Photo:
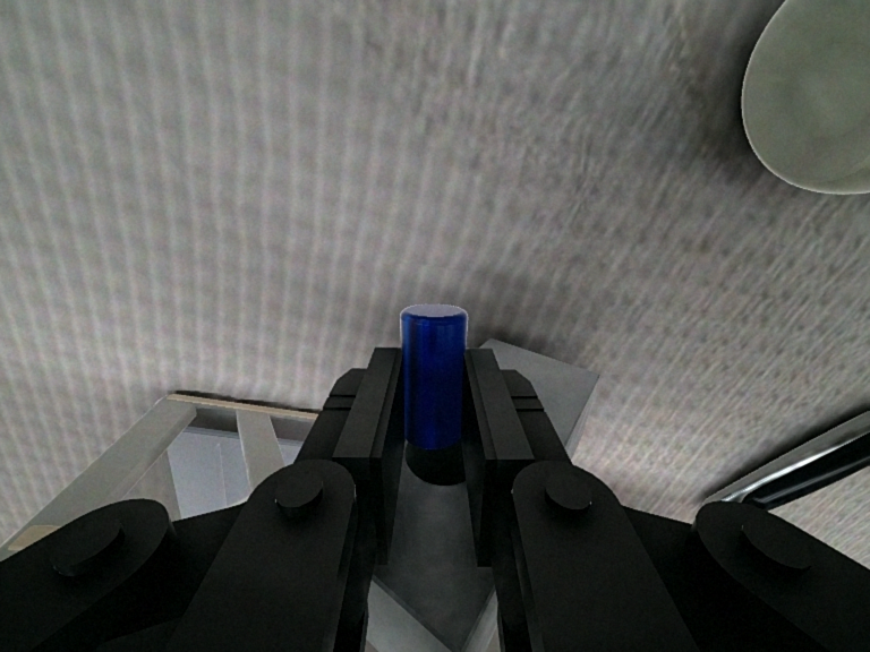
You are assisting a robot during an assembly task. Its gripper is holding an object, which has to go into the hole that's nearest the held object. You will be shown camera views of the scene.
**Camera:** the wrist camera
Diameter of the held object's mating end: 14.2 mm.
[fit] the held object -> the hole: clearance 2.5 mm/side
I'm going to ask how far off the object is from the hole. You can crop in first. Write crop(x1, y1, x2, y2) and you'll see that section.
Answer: crop(260, 260, 570, 570)
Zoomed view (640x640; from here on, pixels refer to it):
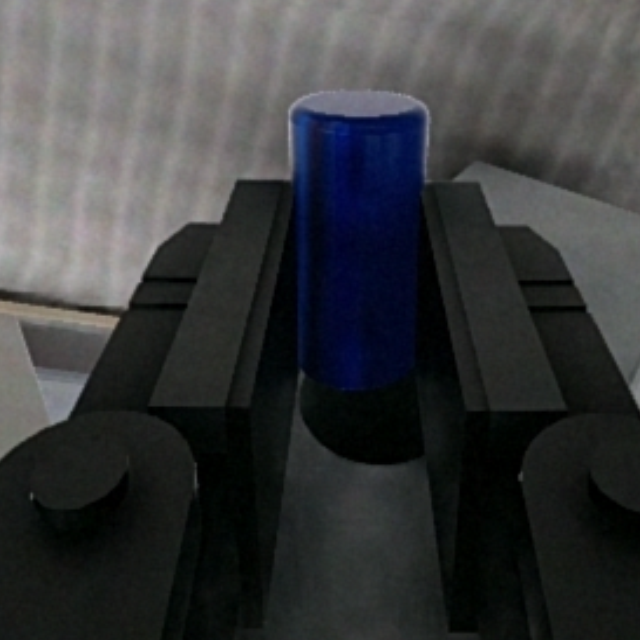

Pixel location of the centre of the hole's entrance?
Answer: (378, 396)

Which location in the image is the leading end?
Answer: (355, 354)

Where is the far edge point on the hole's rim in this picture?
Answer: (379, 340)

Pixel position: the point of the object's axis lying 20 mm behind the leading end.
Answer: (357, 193)

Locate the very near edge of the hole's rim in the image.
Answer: (376, 465)

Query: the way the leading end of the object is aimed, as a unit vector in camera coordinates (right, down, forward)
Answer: [-0.01, 0.96, 0.27]

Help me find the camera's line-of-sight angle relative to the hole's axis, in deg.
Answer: 43

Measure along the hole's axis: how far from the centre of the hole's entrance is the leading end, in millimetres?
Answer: 7.1 mm

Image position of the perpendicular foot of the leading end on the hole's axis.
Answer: (380, 352)

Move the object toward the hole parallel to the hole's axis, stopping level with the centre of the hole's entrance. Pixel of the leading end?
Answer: (354, 398)

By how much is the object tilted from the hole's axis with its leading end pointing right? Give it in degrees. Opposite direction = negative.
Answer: 1

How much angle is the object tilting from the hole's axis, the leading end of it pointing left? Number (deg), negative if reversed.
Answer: -1

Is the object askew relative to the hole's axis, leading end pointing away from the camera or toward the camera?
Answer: toward
